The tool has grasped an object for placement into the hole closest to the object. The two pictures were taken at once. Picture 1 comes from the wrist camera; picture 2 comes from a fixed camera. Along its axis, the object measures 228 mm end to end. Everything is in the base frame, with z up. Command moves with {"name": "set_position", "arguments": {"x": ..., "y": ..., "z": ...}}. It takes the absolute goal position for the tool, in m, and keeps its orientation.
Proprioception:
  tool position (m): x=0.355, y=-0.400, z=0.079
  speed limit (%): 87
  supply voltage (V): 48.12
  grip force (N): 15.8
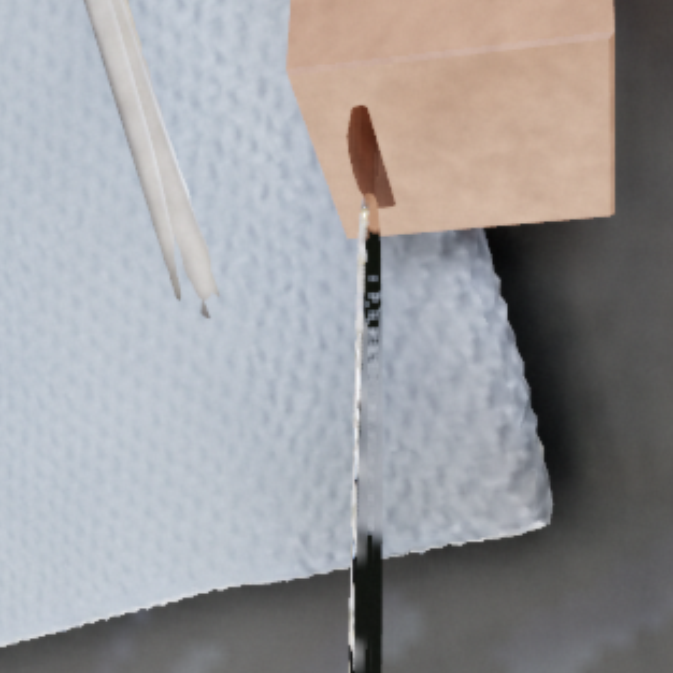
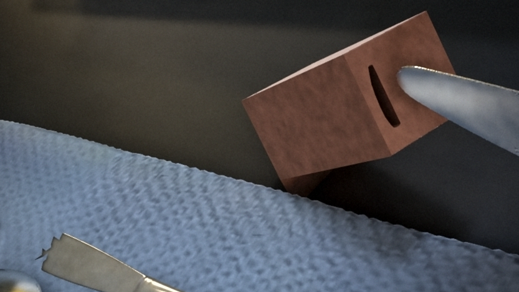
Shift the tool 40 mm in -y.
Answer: {"name": "set_position", "arguments": {"x": 0.355, "y": -0.440, "z": 0.079}}
